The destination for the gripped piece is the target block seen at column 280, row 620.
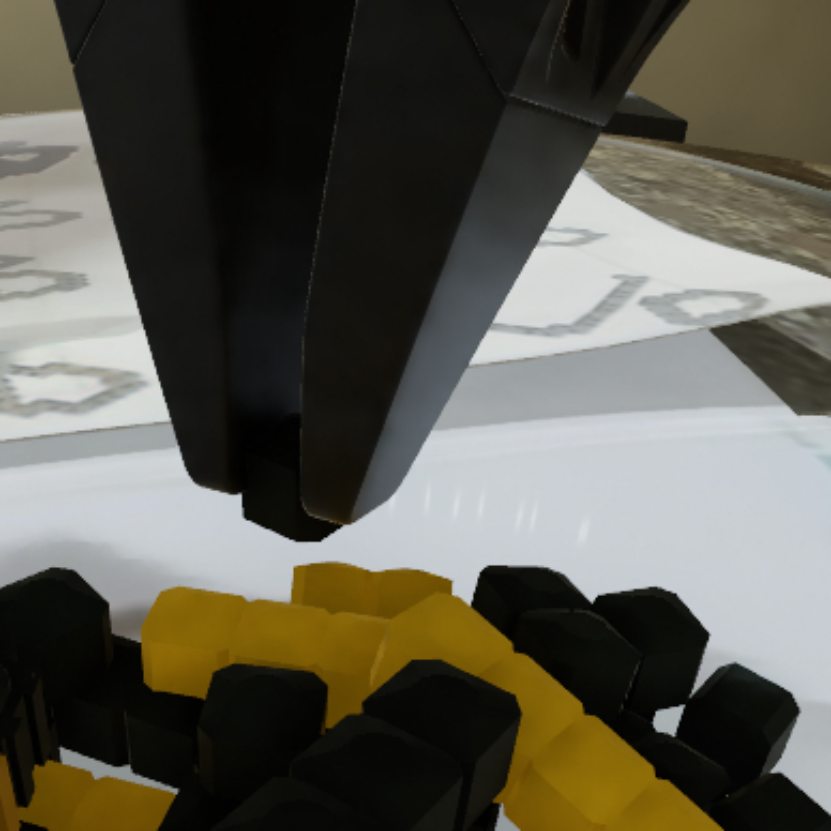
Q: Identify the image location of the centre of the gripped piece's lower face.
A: [303, 509]

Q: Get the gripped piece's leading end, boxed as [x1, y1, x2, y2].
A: [231, 474, 375, 548]

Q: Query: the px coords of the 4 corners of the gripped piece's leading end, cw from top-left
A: [231, 513], [298, 474], [375, 505], [310, 548]

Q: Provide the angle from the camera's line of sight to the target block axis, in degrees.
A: 52.4

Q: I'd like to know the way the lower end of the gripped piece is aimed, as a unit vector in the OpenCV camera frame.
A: [-0.04, 0.79, 0.61]

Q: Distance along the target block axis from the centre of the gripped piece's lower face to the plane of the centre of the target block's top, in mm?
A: 3.5 mm

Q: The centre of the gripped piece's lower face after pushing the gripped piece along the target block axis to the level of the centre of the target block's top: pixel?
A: [302, 544]

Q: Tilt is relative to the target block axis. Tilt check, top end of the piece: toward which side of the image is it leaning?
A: Left

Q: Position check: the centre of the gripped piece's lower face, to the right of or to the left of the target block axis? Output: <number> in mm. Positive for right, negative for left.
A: 1.5

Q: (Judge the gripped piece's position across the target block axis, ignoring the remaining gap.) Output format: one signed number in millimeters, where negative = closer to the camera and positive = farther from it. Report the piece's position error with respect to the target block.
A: 10.7

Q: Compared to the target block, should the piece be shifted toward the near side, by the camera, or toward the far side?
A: Toward the near side, 10.7 mm.
